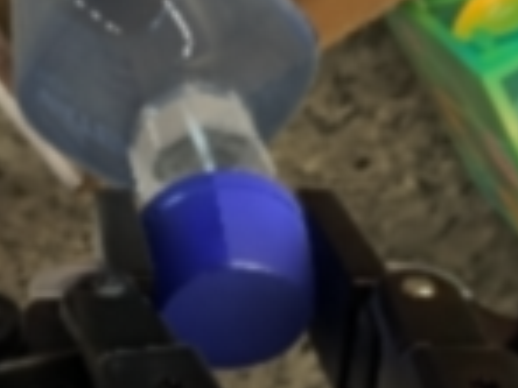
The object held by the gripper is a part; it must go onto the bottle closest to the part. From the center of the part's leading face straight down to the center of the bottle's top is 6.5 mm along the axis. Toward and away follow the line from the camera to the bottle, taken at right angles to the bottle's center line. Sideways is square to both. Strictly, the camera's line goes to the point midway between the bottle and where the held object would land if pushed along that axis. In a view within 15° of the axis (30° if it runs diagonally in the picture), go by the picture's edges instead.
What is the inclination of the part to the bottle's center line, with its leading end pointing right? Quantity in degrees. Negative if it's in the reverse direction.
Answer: 5
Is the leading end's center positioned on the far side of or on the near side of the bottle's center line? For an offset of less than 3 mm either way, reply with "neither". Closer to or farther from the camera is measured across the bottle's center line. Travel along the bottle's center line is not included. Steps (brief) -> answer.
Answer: Leading end at (216, 233), bottle at (207, 181)
Gap along the axis ≈ 6.5 mm
Pushed straight on, it lands at (209, 214)
Its miss has a component of 32.0 px to the far side
Scale that way ≈ 4.43 px/mm
Offset = 32.0 / 4.43 = 7.2 mm
So: Far side
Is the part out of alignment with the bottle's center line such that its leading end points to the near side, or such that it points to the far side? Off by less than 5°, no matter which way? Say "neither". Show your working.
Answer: If it were straight, the part would be seen about 35° from end-on
It's seen about 44° from end-on
Its back end leans 44 - 35 = 9° to the far side, so its leading end points to the near side
So: Near side
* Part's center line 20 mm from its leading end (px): (232, 314)
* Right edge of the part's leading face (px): (300, 210)
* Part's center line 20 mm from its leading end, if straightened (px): (239, 299)
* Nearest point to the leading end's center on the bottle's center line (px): (214, 199)
